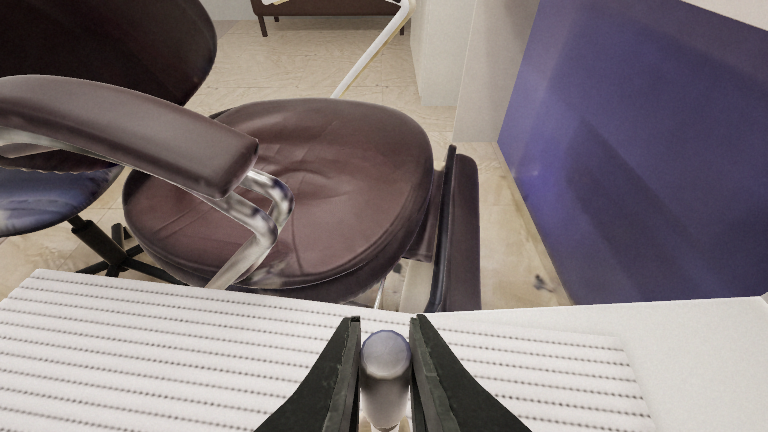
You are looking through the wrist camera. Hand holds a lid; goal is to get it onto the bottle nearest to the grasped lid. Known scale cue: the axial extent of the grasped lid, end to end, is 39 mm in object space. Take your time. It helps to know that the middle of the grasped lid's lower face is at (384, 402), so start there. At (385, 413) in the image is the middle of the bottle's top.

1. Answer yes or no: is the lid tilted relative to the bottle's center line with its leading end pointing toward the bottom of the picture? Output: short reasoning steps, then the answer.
Leading end at (384, 402)
30 mm back along its center line: (385, 365)
If it were straight, that would be at (384, 374)
The difference has a component of 8.9 px toward the top of the picture
At about 3.84 px/mm, that's 8.9 / 3.84 = 2.3 mm
Its top leans asin(2.3 / 30) = 4° that way, so its leading end points toward the bottom of the picture
=> Yes

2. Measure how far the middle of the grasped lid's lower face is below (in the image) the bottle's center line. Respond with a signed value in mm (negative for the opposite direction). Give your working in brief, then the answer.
Leading end at (384, 402), bottle at (385, 413)
Gap along the axis ≈ 14.0 mm
Pushed straight on, it lands at (384, 412)
Its miss has a component of 0.5 px toward the top of the picture
Scale that way ≈ 3.08 px/mm
Offset = 0.5 / 3.08 = 0.2 mm
=> -0.2
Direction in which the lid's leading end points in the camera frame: [-0.01, 0.75, 0.66]
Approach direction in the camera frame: [0.00, 0.69, 0.72]
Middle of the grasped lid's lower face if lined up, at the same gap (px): (385, 403)
